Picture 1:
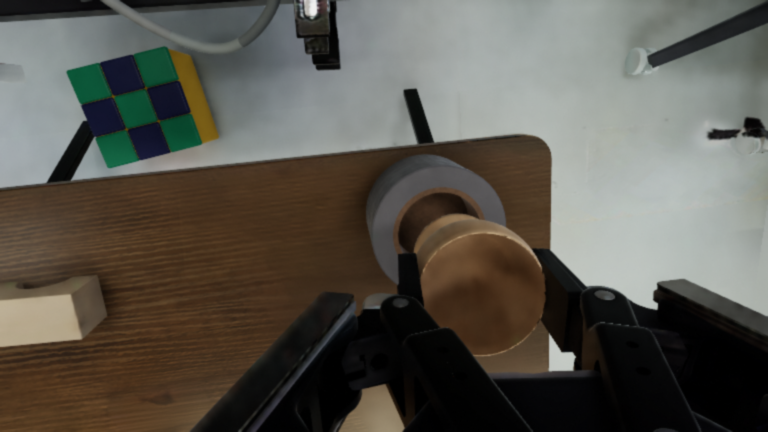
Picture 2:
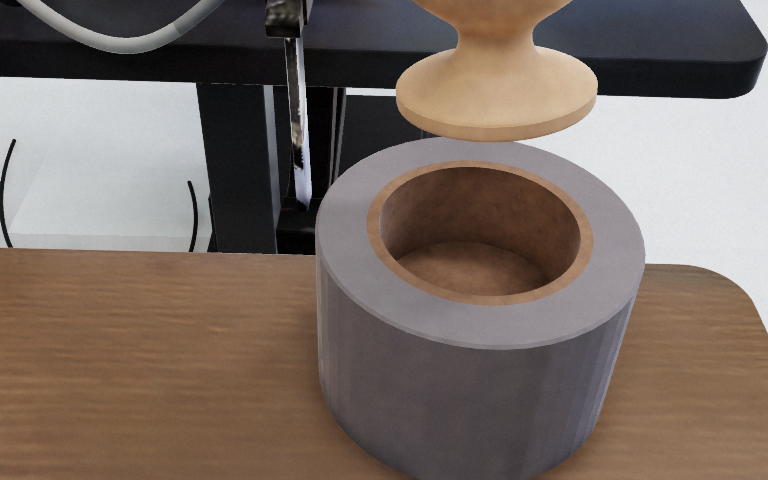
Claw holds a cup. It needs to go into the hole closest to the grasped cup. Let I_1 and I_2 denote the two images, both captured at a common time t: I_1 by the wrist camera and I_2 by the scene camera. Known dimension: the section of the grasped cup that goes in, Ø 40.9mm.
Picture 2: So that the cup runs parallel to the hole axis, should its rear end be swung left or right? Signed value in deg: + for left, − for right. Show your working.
Leading end at (495, 98)
10 mm back along its center line: (495, 52)
If it were straight, that would be at (500, 55)
The difference has a component of 6.1 px left
At about 5.02 px/mm, that's 6.1 / 5.02 = 1.2 mm
Its rear end leans asin(1.2 / 10) = 7° that way, so its leading end points right
Final answer: -7

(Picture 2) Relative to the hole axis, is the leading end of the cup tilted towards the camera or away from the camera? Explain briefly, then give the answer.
If it were straight, the cup would be seen about 59° from end-on
It's seen about 66° from end-on
Its rear end leans 66 - 59 = 7° away from the camera, so its leading end points towards the camera
Final answer: Towards
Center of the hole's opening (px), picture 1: (440, 233)
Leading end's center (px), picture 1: (455, 255)
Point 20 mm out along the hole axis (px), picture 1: (449, 245)
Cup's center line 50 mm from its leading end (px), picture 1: (477, 288)
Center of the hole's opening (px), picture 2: (479, 225)
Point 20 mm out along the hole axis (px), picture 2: (488, 155)
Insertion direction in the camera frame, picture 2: [-0.03, 0.76, 0.65]
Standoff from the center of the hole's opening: 34.3 mm
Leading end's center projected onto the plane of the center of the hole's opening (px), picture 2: (478, 226)
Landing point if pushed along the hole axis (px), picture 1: (439, 234)

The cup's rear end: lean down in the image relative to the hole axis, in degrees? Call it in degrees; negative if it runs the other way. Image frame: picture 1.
-7
